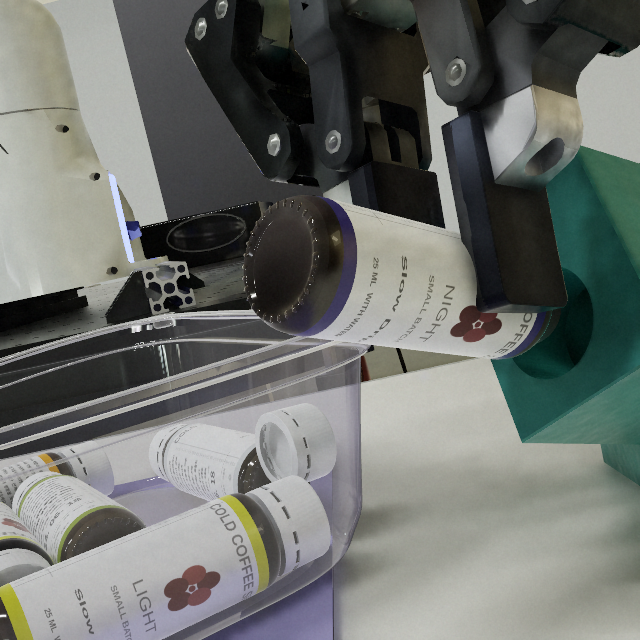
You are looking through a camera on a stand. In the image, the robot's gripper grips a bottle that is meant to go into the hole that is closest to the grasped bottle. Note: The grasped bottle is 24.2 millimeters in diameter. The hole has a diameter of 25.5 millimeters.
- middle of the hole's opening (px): (546,322)
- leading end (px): (530,308)
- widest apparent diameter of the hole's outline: 114 px
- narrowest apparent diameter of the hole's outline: 88 px
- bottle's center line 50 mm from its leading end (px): (365,277)
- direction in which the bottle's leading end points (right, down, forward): [0.76, 0.10, 0.64]
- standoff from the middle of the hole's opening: 5.3 mm
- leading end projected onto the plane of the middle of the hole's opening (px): (546,310)
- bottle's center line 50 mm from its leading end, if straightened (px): (345,282)
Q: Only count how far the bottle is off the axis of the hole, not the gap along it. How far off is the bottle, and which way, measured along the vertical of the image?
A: 2.6 mm toward the top
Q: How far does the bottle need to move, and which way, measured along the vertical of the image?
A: 2.6 mm toward the bottom
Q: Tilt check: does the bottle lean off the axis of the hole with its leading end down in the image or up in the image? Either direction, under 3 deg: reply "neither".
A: neither
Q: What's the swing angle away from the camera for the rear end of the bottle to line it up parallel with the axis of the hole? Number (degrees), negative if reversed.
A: 7
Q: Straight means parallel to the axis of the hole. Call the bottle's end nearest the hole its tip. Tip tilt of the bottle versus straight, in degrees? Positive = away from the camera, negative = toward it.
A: +7°
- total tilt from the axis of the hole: 7 deg
